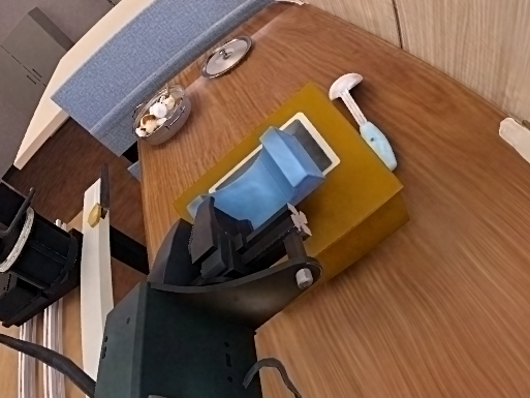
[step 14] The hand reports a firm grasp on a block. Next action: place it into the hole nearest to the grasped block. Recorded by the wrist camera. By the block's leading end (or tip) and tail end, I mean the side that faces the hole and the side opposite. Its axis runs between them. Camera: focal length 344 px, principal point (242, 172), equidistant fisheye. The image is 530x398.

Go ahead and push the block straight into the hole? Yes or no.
No. Tilt the block's tail end 5 degrees up in the image and 5 degrees toward the camera, pivoting on its leading end. Shift the block 9.9 mm up in the image and 5.2 mm away from the camera. Then slide it straight in.
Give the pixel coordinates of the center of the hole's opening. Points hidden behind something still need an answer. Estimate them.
(271, 176)
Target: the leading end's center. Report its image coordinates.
(268, 194)
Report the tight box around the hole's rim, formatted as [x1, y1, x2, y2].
[212, 117, 334, 235]
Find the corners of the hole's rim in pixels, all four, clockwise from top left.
(212, 190), (297, 117), (334, 161), (244, 235)
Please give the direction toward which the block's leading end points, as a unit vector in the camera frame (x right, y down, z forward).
[0.44, 0.07, 0.89]
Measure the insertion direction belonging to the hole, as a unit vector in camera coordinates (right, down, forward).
[0.35, 0.12, 0.93]
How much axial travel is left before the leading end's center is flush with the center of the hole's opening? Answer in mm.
11.9 mm
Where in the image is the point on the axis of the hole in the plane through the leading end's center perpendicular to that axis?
(265, 174)
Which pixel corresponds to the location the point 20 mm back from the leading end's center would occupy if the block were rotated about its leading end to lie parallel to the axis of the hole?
(256, 191)
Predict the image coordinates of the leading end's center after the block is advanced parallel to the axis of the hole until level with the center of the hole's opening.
(274, 195)
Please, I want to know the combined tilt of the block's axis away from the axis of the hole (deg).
6
